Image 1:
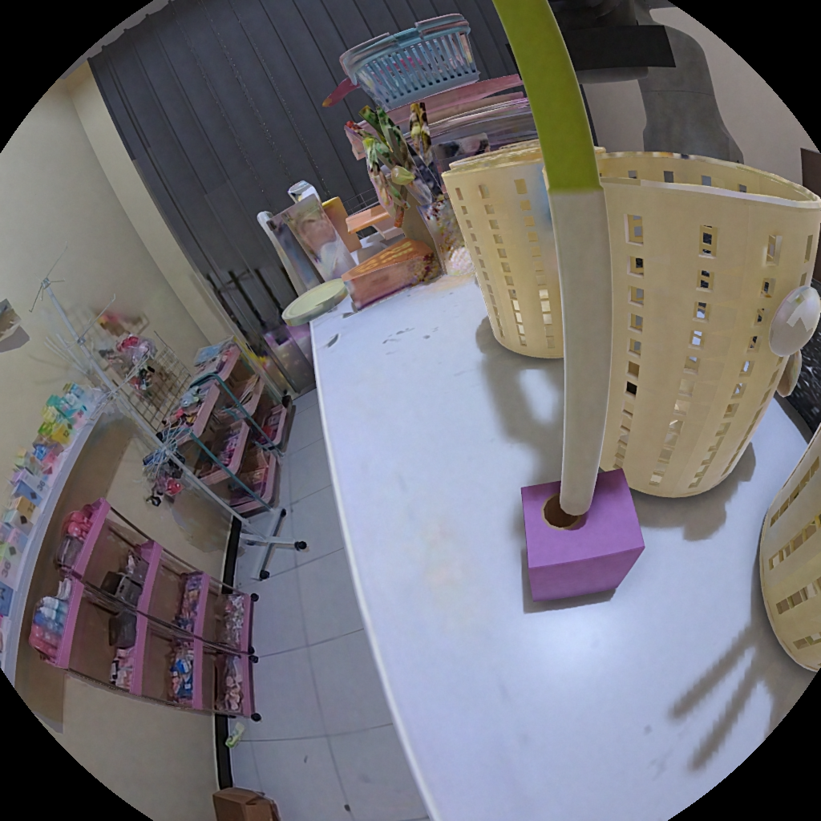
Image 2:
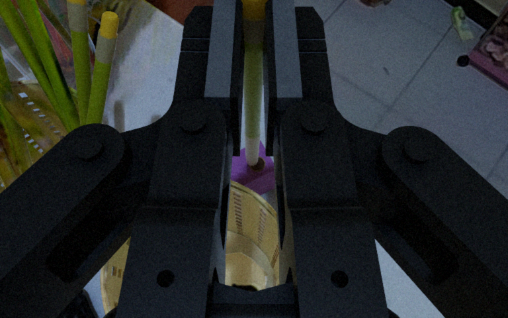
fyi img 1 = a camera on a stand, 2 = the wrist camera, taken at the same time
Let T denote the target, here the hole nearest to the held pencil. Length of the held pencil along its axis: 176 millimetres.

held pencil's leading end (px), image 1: [574, 506]
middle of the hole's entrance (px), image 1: [561, 510]
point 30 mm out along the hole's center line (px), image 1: [562, 431]
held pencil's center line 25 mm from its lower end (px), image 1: [585, 420]
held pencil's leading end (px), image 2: [252, 160]
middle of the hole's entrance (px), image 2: [257, 163]
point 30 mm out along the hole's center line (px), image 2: [258, 143]
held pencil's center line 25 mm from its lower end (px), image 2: [252, 150]
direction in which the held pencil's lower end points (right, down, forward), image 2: [-0.01, 0.22, 0.98]
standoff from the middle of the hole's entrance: 4.6 mm
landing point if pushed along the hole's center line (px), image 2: [252, 163]
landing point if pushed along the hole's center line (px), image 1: [573, 515]
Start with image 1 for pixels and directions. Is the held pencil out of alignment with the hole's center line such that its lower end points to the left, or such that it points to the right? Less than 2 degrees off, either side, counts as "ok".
left
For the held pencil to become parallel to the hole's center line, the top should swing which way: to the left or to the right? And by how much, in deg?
3 degrees left
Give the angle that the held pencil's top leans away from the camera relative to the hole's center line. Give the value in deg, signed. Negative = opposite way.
9
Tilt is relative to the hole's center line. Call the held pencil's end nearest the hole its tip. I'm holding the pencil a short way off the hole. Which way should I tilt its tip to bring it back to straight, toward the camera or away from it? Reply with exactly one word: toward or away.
away
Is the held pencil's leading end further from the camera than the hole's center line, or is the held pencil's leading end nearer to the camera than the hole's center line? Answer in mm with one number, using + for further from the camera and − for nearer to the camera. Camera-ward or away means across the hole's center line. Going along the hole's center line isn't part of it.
-1.1
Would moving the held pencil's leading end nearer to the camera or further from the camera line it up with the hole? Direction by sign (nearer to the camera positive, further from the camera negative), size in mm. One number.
-1.1
